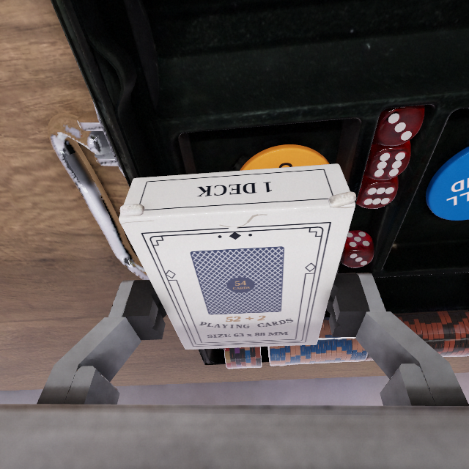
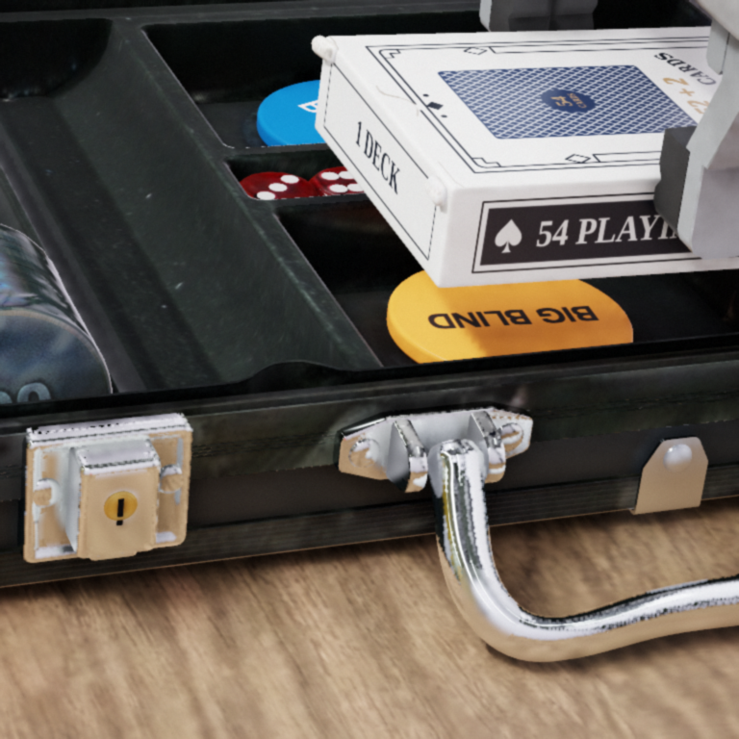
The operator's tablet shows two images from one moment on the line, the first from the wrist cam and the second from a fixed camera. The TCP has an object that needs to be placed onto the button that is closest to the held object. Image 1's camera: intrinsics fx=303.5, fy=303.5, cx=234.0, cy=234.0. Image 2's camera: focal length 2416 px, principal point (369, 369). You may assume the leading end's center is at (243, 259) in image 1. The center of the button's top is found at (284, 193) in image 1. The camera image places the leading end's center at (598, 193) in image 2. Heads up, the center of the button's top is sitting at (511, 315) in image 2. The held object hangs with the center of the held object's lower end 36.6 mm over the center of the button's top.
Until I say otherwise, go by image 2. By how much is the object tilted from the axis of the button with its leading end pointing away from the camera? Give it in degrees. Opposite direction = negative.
0
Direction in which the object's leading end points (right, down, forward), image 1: [0.00, -0.74, 0.68]
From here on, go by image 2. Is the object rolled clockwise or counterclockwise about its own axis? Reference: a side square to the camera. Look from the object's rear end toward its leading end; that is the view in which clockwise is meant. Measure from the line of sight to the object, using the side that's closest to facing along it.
Counterclockwise
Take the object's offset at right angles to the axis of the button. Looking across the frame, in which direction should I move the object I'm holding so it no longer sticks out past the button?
To the left.
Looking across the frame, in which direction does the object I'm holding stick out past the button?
To the right.
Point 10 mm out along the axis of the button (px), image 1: (286, 207)
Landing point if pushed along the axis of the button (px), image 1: (240, 202)
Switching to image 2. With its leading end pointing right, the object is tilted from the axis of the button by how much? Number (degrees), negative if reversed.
-1
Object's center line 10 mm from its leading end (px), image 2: (608, 143)
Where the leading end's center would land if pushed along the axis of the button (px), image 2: (571, 366)
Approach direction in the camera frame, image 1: [-0.01, -0.72, 0.69]
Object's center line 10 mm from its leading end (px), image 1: (243, 279)
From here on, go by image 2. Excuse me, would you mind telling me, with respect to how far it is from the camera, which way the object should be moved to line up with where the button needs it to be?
Farther from the camera
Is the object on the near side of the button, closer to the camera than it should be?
Yes
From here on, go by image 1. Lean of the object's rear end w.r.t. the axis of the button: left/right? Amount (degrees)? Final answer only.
1° left
